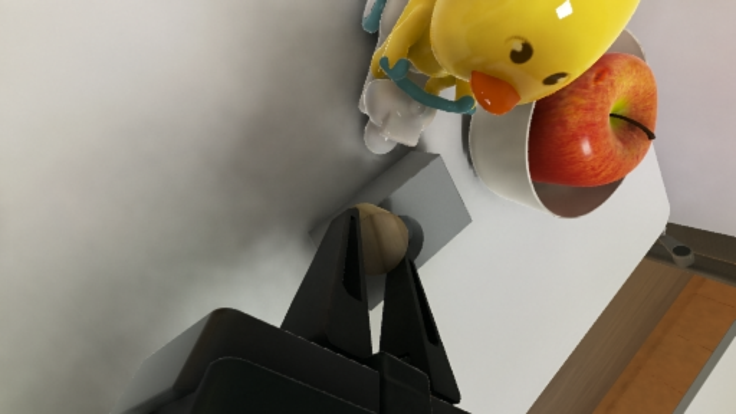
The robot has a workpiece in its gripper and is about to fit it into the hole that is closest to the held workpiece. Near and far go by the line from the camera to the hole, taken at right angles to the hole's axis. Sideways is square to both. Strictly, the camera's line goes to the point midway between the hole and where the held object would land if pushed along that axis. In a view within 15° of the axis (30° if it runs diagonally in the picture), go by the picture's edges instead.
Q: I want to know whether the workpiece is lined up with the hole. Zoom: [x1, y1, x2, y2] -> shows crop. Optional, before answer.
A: [200, 100, 440, 340]
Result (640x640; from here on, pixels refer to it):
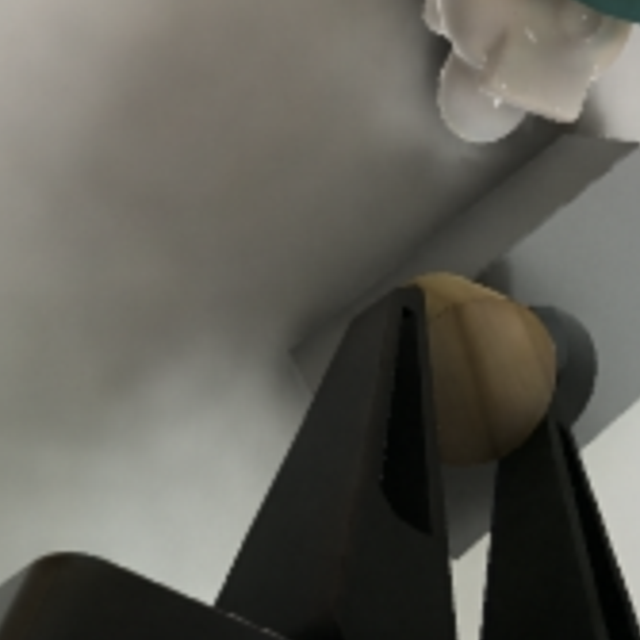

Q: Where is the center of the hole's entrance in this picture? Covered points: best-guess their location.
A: [529, 381]

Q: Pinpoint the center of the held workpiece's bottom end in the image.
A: [433, 349]

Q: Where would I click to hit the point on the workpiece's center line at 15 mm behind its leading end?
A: [465, 372]

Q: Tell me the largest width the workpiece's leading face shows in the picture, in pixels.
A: 156

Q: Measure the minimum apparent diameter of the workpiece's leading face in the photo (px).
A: 136

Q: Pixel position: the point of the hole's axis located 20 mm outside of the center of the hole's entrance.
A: [579, 418]

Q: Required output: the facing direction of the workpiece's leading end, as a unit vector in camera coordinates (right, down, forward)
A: [-0.40, -0.20, 0.89]

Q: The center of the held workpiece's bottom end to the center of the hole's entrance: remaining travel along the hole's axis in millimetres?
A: 1.3 mm

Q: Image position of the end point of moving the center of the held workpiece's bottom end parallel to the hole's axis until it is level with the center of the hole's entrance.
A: [431, 347]

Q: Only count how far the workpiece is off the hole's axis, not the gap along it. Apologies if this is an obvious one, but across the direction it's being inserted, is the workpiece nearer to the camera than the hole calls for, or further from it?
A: nearer
